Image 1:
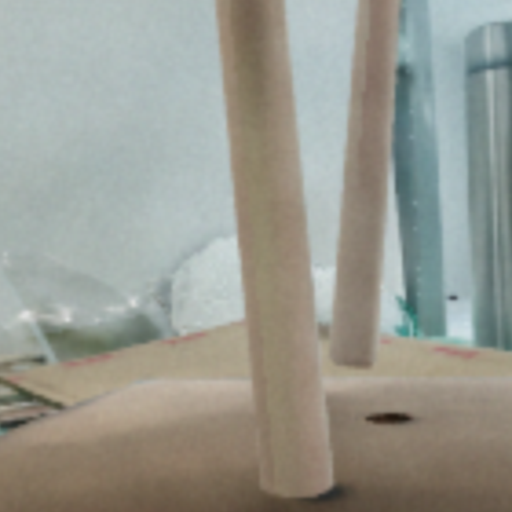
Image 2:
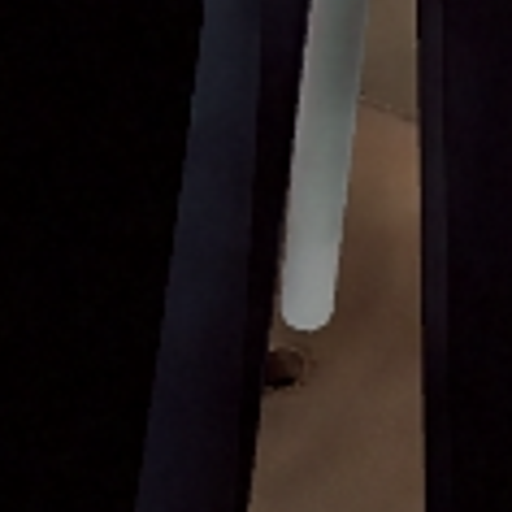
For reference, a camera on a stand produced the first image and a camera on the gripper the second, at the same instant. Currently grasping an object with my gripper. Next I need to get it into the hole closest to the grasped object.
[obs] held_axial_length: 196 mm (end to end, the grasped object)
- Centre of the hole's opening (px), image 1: (388, 418)
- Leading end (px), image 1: (352, 366)
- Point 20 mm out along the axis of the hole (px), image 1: (381, 205)
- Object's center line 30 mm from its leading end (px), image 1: (373, 76)
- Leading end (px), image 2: (306, 311)
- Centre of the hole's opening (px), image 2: (279, 368)
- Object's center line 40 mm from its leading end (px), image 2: (334, 26)
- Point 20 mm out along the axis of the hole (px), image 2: (255, 211)
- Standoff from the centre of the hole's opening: 4.7 mm
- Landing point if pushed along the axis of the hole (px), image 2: (310, 346)
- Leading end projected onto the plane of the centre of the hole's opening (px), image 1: (354, 416)
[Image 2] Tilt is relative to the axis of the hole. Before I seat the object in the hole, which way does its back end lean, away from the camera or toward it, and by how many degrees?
Toward the camera, by 12 degrees.
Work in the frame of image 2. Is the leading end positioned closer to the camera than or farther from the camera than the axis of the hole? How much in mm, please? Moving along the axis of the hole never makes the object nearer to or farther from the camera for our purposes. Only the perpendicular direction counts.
Farther, 1.8 mm
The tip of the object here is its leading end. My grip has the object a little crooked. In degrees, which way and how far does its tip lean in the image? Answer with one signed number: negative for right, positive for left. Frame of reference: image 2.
7°
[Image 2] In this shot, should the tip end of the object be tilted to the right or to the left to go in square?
It should be tilted to the right.
